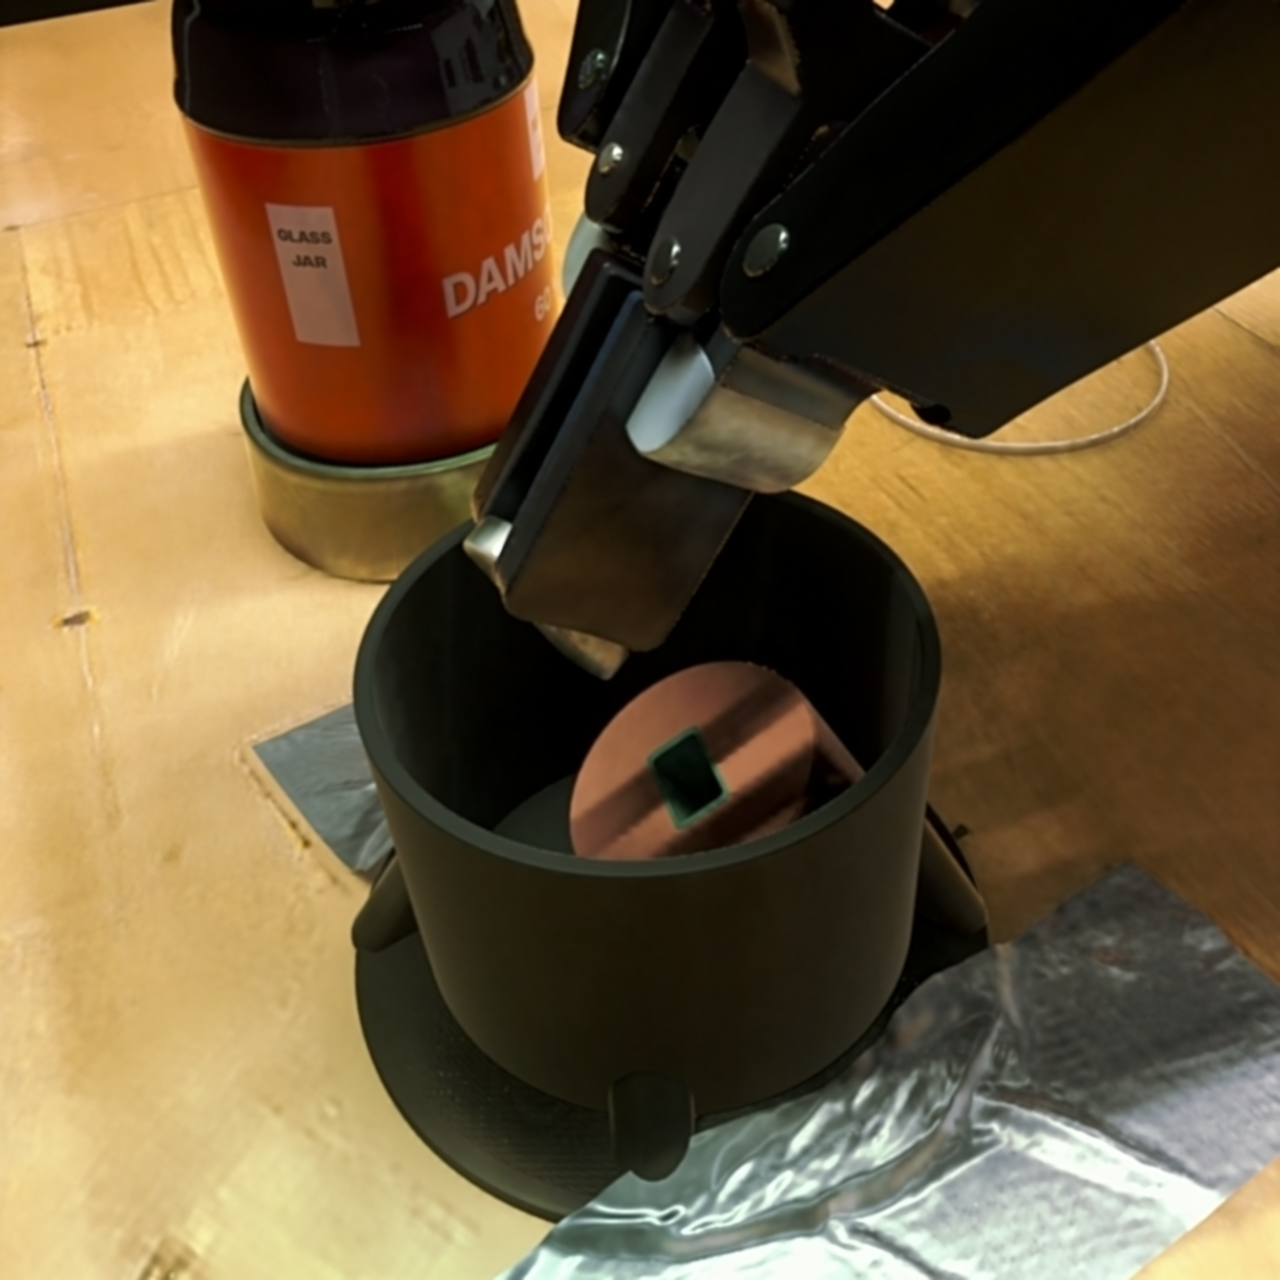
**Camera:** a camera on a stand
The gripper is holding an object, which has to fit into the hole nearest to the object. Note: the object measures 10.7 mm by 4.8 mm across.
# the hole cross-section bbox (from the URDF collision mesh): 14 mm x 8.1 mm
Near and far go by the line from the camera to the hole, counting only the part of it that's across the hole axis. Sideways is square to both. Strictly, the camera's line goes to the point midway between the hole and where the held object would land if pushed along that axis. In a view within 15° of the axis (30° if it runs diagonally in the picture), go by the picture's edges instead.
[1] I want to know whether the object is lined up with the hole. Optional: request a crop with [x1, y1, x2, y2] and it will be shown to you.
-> [320, 400, 850, 930]
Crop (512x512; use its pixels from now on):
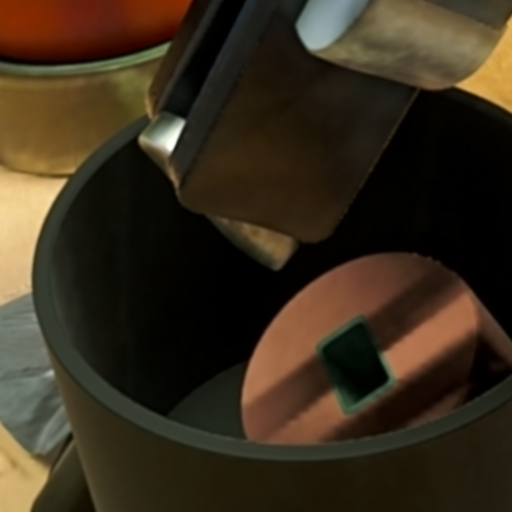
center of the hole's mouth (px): (354, 363)
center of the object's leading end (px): (275, 252)
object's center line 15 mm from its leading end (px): (212, 183)
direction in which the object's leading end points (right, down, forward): [0.50, 0.58, 0.64]
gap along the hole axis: 34.2 mm
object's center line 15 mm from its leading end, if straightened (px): (211, 184)
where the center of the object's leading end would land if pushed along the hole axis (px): (395, 380)
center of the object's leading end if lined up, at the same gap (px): (232, 237)
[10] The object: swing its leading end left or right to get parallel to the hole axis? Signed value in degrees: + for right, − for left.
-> 0
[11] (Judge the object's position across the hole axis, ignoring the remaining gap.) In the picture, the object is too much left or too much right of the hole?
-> Too much right
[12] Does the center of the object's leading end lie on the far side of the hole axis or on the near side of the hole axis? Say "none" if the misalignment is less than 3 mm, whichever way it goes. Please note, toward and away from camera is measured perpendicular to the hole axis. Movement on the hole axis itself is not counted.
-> near side
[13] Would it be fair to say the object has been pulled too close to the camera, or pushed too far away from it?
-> pulled
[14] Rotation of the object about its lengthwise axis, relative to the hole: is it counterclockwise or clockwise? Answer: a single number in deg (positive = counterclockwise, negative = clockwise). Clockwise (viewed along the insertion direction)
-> 25
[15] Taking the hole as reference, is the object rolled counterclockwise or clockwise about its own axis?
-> counterclockwise
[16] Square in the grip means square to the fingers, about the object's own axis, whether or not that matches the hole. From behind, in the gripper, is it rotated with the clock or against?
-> against
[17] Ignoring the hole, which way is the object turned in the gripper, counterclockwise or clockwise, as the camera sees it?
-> It's turned counterclockwise in the gripper.
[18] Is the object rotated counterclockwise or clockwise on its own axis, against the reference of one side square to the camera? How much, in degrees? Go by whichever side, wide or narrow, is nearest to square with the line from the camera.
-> counterclockwise, 13 degrees
